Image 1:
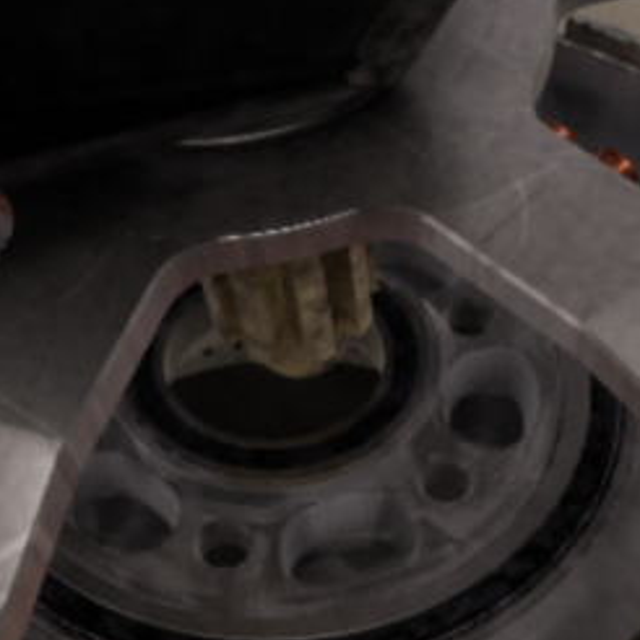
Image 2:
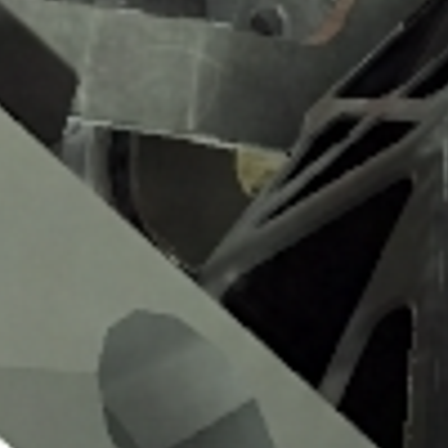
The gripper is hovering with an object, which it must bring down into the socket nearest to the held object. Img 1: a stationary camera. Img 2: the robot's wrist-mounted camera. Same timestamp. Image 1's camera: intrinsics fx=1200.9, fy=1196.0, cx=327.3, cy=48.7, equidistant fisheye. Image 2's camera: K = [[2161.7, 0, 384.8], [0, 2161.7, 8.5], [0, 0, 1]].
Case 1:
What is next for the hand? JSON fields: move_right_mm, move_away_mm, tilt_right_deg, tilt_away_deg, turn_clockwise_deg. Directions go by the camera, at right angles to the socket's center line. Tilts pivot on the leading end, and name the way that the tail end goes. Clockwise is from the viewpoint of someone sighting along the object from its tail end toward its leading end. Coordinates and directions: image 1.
{"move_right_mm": -2.0, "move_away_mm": 1.5, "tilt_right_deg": 6, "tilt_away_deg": 7, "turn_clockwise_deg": 0}
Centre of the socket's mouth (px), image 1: [273, 352]
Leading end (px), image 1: [302, 339]
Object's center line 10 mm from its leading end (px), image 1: [283, 242]
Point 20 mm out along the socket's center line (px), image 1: [260, 119]
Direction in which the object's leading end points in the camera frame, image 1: [0.10, 0.76, 0.65]
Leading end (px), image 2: [268, 163]
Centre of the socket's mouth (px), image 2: [222, 174]
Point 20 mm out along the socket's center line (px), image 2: [374, 118]
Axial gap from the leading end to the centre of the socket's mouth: 2.8 mm
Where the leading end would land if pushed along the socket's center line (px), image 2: [249, 170]
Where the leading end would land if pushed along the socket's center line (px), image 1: [303, 367]
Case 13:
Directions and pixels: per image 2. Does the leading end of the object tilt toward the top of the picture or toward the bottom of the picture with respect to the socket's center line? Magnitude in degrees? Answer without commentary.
8 degrees up
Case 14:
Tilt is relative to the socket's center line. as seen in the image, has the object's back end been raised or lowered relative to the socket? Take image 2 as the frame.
it's been lowered.
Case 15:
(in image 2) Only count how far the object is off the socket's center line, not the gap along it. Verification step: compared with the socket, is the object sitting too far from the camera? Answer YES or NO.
YES
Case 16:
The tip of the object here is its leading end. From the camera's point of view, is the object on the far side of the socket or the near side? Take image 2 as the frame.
The far side
